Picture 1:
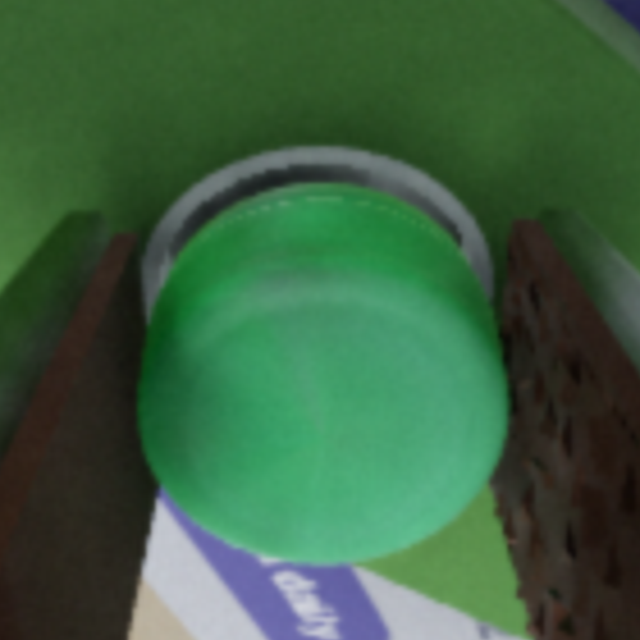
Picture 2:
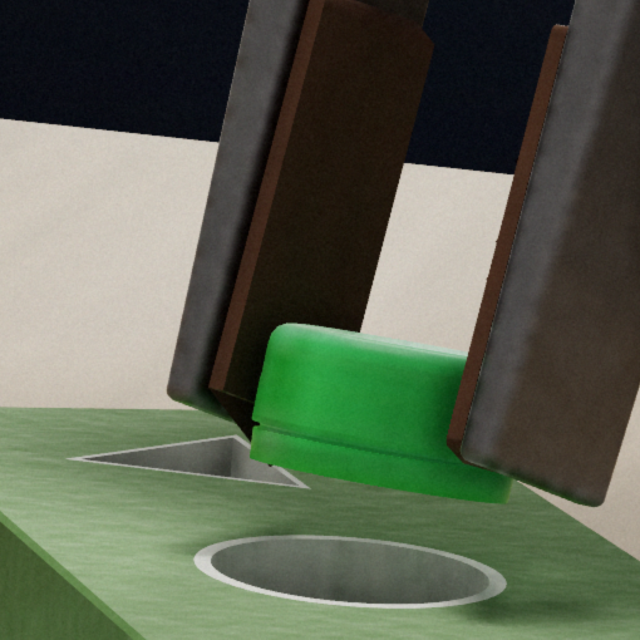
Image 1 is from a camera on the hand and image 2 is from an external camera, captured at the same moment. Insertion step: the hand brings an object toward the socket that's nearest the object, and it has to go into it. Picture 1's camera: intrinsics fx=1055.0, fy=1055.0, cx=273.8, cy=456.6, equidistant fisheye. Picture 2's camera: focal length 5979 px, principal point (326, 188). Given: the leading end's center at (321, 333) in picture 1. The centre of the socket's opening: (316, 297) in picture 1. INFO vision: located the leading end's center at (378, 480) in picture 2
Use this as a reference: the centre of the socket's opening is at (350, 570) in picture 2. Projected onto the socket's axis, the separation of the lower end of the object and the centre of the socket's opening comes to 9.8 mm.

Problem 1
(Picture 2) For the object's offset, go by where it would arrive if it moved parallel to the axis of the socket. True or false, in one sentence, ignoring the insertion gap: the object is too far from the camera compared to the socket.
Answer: True, it is too far from the camera.
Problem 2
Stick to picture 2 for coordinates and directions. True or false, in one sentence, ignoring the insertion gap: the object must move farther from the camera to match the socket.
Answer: False, it must not move farther from the camera.
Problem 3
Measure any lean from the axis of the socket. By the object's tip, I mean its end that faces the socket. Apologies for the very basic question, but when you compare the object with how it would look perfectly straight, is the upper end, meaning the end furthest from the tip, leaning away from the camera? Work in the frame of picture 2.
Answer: Yes
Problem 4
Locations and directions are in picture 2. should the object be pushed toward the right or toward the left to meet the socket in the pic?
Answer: toward the left
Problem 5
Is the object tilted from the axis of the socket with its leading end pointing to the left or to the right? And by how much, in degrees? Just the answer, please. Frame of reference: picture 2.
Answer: Left, 5 degrees
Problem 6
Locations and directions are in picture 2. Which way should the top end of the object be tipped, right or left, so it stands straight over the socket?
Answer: It should be tipped left.
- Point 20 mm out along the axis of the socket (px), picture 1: (321, 449)
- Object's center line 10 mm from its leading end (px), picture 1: (323, 398)
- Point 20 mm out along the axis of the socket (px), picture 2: (364, 393)
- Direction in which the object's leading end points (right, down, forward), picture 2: [-0.17, 0.98, 0.00]
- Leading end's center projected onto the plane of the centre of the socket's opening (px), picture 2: (371, 566)
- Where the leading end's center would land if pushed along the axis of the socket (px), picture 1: (319, 265)
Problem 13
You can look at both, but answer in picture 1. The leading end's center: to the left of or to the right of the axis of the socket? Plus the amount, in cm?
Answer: Right, 0.03 cm
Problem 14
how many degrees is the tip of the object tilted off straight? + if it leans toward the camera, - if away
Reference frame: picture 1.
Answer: -11°
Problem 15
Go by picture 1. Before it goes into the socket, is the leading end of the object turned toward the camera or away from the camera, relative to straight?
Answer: away
